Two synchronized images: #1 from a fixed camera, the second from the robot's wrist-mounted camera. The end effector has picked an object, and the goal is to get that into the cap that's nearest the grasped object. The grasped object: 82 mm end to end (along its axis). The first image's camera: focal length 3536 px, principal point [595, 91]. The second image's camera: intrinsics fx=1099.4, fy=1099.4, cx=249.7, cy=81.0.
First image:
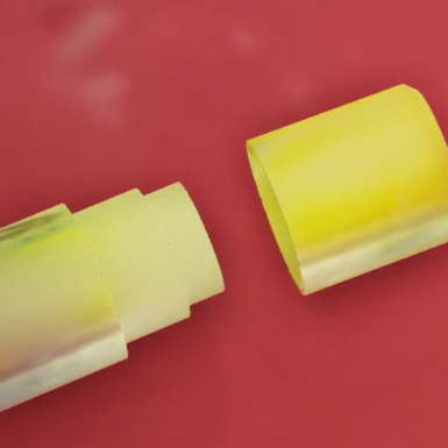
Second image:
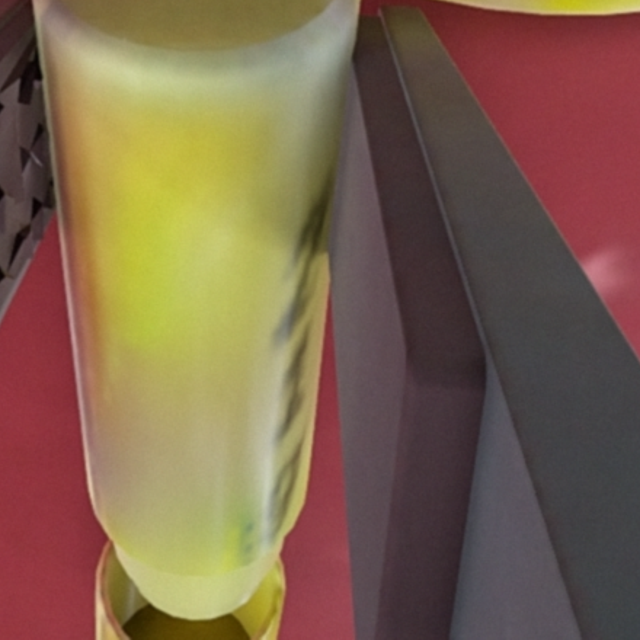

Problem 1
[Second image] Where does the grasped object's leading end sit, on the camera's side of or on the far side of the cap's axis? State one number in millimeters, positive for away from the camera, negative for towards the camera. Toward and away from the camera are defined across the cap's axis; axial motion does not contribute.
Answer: -2
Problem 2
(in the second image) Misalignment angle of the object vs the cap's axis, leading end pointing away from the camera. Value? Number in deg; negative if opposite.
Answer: 1
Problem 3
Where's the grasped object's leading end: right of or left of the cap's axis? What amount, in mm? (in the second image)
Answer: right, 1 mm
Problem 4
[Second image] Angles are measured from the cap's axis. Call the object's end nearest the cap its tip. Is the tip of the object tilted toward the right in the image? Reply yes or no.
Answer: yes
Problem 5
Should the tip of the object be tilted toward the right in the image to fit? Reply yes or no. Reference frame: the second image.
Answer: no
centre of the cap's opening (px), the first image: [275, 217]
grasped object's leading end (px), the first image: [200, 236]
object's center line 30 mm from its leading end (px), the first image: [6, 317]
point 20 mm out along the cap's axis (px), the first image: [146, 265]
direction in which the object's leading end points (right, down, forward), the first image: [0.90, -0.37, 0.23]
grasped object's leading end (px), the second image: [199, 547]
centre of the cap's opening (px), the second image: [191, 579]
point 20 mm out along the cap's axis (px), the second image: [199, 490]
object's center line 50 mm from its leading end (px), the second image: [198, 263]
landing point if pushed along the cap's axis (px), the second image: [194, 596]
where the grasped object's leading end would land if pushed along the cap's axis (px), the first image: [274, 209]
